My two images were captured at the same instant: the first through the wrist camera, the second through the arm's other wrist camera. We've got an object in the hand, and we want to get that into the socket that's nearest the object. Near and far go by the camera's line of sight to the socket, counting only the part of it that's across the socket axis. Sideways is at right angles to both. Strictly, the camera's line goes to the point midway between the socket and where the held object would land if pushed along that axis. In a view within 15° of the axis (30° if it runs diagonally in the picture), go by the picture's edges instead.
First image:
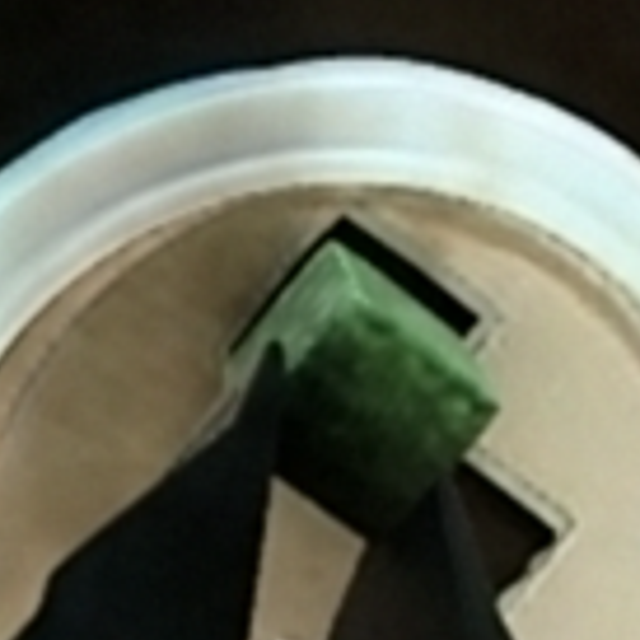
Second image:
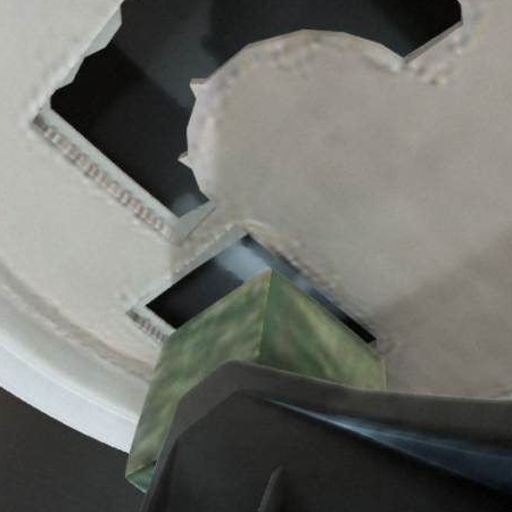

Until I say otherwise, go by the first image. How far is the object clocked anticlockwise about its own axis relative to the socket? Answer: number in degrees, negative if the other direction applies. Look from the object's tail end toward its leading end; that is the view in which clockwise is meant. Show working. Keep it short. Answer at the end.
Across its leading end, its midline runs from [288, 416] to [397, 285]
Matched to the socket, that would run from [290, 418] to [394, 283]
So it's rolled about 2° clockwise
Answer: -2
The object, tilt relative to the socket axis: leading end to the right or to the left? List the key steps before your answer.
Leading end at [342, 351]
20 mm back along its center line: [359, 400]
If it were straight, that would be at [364, 400]
The difference has a component of 4.1 px to the left
At about 6.49 px/mm, that's 4.1 / 6.49 = 0.6 mm
Its tail end leans asin(0.6 / 20) = 2° that way, so its leading end points to the right
Answer: right
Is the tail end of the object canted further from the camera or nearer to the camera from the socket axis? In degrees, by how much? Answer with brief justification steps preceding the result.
Leading end at [342, 351]
20 mm back along its center line: [359, 400]
If it were straight, that would be at [364, 400]
The difference has a component of 2.7 px nearer to the camera
At about 6.02 px/mm, that's 2.7 / 6.02 = 0.4 mm
Its tail end leans asin(0.4 / 20) = 1° that way, so its leading end points further from the camera
Answer: 1° nearer
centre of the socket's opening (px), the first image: [366, 334]
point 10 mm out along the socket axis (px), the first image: [377, 356]
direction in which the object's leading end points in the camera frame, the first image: [-0.09, -0.15, 0.99]
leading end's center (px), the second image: [272, 346]
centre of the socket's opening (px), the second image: [249, 329]
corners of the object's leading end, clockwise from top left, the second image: [161, 336], [272, 260], [387, 356], [272, 415]
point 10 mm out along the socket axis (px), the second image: [240, 370]
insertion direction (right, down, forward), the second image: [0.16, -0.59, 0.79]
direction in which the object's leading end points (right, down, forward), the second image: [0.12, -0.60, 0.79]
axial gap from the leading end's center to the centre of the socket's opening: 4.1 mm
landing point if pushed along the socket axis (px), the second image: [275, 329]
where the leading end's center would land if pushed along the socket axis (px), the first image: [338, 342]
